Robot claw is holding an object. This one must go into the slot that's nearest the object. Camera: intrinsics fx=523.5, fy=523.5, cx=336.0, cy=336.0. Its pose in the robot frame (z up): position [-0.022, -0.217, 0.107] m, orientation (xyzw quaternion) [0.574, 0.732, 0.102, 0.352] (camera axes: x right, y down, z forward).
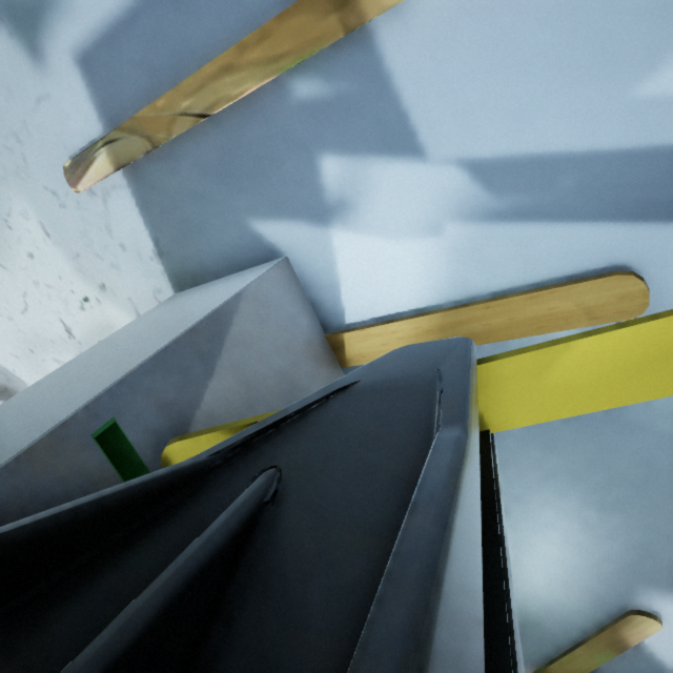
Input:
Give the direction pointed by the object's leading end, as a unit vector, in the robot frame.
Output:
[0.41, -0.83, 0.38]
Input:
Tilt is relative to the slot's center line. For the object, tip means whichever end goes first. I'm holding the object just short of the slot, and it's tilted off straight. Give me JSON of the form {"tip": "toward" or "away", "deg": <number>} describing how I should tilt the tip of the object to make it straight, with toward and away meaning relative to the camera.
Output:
{"tip": "away", "deg": 21.5}
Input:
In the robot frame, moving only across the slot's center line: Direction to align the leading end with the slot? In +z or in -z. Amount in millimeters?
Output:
2.7 mm +z
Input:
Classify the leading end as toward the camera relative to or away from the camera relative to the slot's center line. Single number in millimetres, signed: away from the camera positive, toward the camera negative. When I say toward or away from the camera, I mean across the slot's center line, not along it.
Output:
5.2
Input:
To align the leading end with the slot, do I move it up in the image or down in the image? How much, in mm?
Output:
1.6 mm up
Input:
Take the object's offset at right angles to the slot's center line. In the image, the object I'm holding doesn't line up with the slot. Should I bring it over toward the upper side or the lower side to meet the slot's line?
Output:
upper
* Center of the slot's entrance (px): (128, 463)
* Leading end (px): (166, 471)
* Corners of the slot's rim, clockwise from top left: (94, 438), (115, 421), (159, 487), (141, 505)
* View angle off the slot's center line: 32.7°
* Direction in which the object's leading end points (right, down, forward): [-0.95, 0.26, 0.20]
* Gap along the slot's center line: 3.7 mm
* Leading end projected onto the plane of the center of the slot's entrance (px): (153, 472)
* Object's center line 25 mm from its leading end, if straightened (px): (270, 467)
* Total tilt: 23.4°
